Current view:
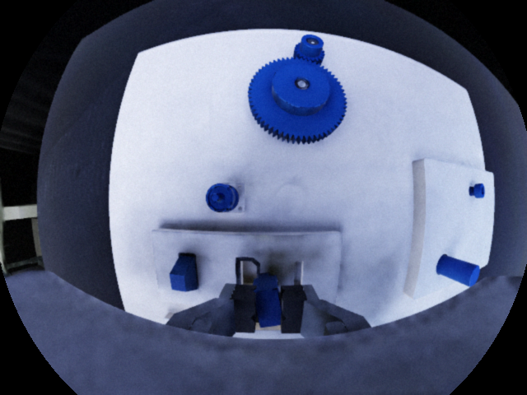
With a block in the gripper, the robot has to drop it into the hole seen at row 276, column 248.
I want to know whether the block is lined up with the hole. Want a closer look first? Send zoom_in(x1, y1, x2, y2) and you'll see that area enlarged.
zoom_in(220, 230, 320, 330)
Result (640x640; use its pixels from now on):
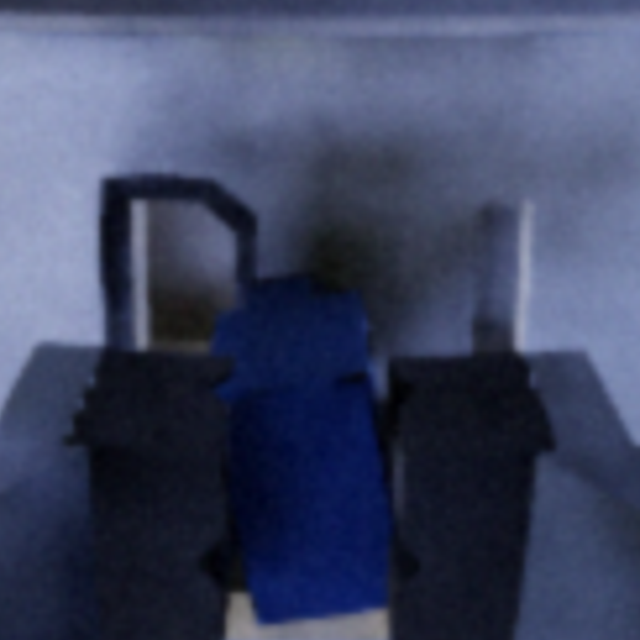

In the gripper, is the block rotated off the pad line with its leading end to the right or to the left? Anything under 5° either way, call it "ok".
ok

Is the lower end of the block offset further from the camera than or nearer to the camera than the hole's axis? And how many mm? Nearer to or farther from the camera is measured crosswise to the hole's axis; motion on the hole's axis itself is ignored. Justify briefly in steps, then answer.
Leading end at (311, 359), hole at (183, 296)
Gap along the axis ≈ 2.0 mm
Pushed straight in, it lands at (311, 350)
Its miss has a component of 40.7 px further from the camera
Scale that way ≈ 9.73 px/mm
Offset = 40.7 / 9.73 = 4.2 mm
So: 4.2 mm further

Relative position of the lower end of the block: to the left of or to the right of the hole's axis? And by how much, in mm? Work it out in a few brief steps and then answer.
Leading end at (311, 359), hole at (183, 296)
Gap along the axis ≈ 2.0 mm
Pushed straight in, it lands at (311, 350)
Its miss has a component of 132.8 px to the right
Scale that way ≈ 11.09 px/mm
Offset = 132.8 / 11.09 = 12.0 mm
So: 12.0 mm right

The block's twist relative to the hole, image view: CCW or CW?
CCW

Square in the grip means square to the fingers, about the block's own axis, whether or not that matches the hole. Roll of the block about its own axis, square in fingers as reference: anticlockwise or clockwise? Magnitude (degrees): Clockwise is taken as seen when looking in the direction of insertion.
11° anticlockwise
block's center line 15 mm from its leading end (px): (311, 438)
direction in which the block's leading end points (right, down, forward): [0.03, 0.03, 1.00]
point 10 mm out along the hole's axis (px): (172, 343)
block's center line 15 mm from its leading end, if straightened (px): (313, 442)
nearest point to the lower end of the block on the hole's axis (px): (181, 305)
